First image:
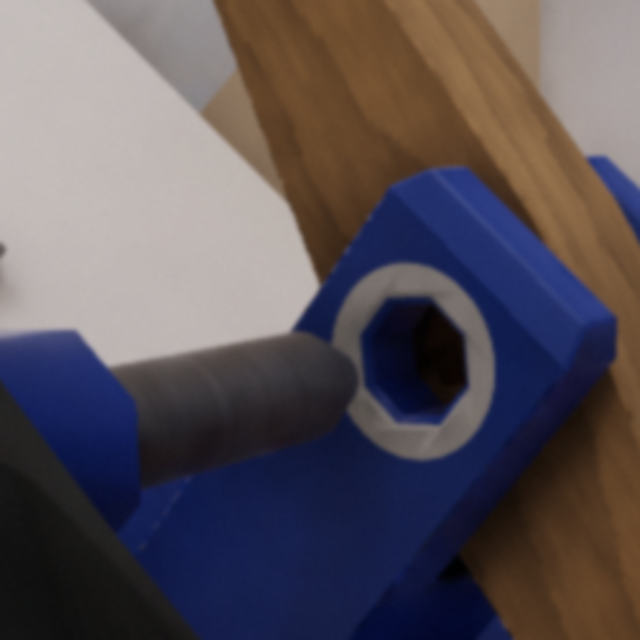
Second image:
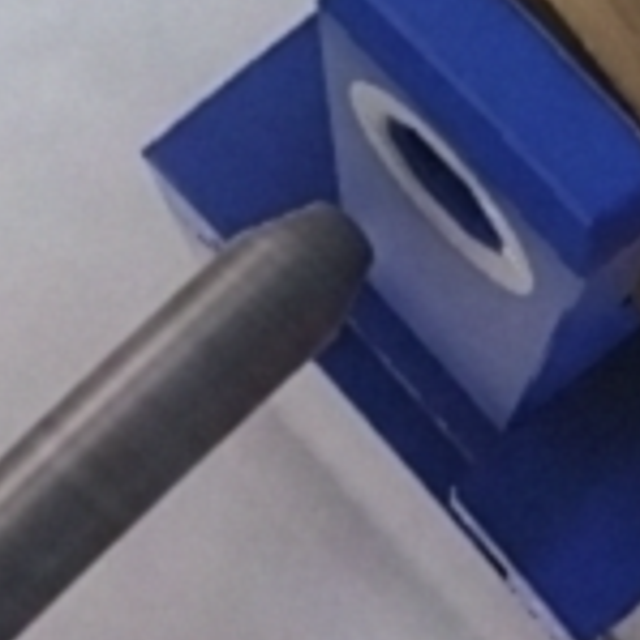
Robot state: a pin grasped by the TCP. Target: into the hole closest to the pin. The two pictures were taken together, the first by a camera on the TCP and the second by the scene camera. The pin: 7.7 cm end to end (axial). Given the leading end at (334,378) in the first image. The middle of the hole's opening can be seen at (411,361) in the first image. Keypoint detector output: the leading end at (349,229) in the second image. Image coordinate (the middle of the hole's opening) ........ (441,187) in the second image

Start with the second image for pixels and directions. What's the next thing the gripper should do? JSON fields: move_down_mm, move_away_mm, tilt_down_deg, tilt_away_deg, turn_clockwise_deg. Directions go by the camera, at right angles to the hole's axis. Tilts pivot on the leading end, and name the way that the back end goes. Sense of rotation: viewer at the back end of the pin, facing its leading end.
{"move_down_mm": 1.4, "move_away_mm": -3.5, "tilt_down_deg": -3, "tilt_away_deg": 7, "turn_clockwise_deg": 0}
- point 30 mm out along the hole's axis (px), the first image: (140,425)
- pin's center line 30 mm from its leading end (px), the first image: (89,436)
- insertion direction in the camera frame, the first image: [0.65, -0.06, 0.76]
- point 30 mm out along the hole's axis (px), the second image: (25,535)
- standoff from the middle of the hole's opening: 5.0 mm
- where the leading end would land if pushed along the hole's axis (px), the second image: (415,175)
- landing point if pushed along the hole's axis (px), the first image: (373,369)
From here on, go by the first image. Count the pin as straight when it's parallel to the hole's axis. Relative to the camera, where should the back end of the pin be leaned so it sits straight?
Away from the camera
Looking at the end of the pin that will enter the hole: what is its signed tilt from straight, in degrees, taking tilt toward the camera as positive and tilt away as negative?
-7.6°
